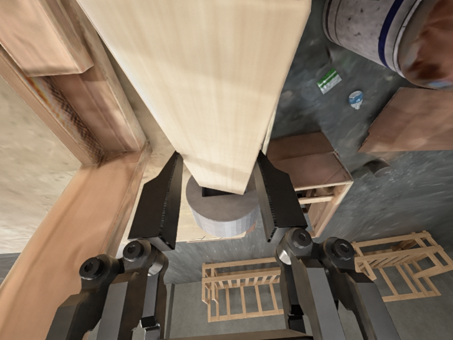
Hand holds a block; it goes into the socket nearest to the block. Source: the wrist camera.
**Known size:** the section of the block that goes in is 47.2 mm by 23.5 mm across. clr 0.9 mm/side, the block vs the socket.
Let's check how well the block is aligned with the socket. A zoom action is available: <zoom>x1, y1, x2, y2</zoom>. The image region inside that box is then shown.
<zoom>110, 0, 380, 270</zoom>
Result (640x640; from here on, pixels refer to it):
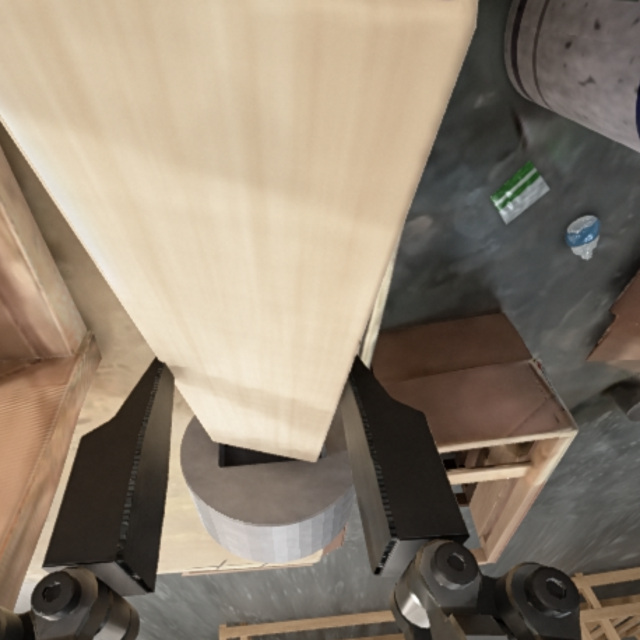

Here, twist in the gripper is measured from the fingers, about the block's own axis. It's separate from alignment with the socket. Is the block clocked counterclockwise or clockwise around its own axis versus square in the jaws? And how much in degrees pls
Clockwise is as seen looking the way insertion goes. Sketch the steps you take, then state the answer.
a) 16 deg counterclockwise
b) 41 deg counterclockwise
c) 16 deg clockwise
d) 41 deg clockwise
Across its leading end, its midline runs from (218, 416) to (321, 437)
Square in the fingers, that would run from (217, 430) to (321, 423)
So it's rolled about 16° clockwise
So: c

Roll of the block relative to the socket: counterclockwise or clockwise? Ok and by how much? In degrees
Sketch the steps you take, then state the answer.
Across its leading end, its midline runs from (218, 416) to (321, 437)
Matched to the socket, that would run from (217, 432) to (321, 422)
So it's rolled about 18° clockwise
So: Clockwise, 18 deg

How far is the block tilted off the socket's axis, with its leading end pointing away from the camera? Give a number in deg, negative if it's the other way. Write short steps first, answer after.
If it were straight, the block would be seen about 40° from end-on
It's seen about 17° from end-on
Its rear end leans 40 - 17 = 23° towards the camera, so its leading end points away from the camera
So: 23
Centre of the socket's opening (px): (271, 440)
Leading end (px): (269, 427)
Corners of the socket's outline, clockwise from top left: (219, 424), (319, 415), (327, 457), (218, 467)
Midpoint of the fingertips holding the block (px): (253, 346)
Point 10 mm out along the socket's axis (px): (269, 426)
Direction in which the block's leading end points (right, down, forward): [0.02, 0.34, 0.94]
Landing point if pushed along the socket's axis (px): (270, 440)
